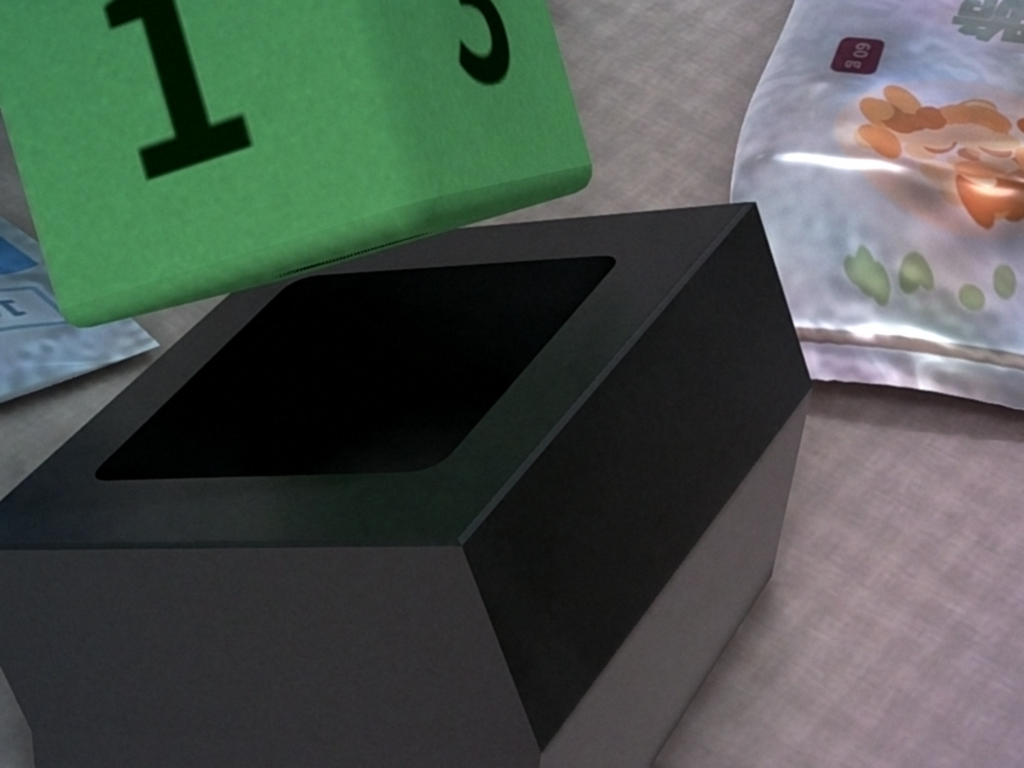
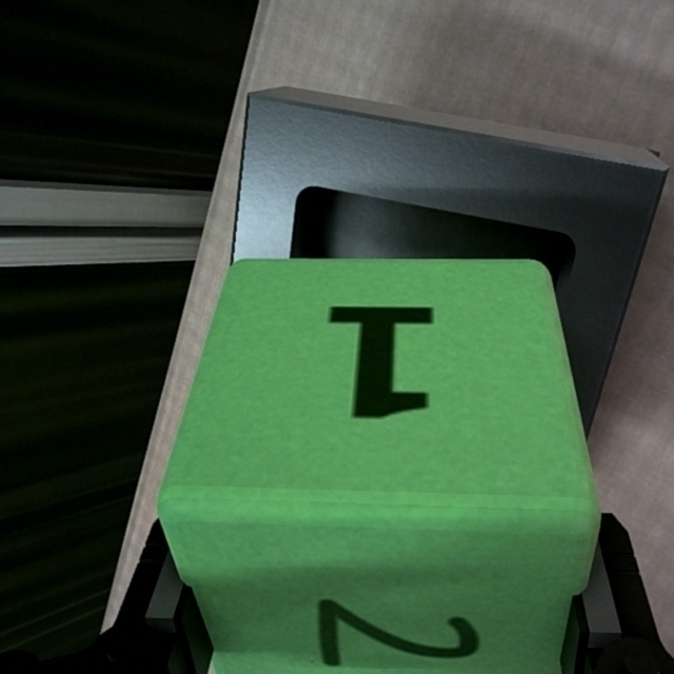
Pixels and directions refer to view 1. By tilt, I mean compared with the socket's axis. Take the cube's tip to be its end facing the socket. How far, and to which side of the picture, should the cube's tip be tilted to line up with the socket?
5° to the right
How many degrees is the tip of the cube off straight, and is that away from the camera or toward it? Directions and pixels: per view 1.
21°, toward the camera
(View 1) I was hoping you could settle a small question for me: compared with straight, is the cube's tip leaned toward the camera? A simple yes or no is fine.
Yes
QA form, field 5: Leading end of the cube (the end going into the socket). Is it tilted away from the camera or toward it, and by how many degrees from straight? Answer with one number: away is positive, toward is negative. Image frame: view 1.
-21°
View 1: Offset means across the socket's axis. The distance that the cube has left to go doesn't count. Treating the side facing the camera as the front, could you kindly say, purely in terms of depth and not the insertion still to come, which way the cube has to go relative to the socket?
Toward the back
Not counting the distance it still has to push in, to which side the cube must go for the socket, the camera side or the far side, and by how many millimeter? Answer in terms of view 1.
To the far side, 0.9 mm.
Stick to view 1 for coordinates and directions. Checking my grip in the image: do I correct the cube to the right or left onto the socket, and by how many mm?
Left, 3.6 mm
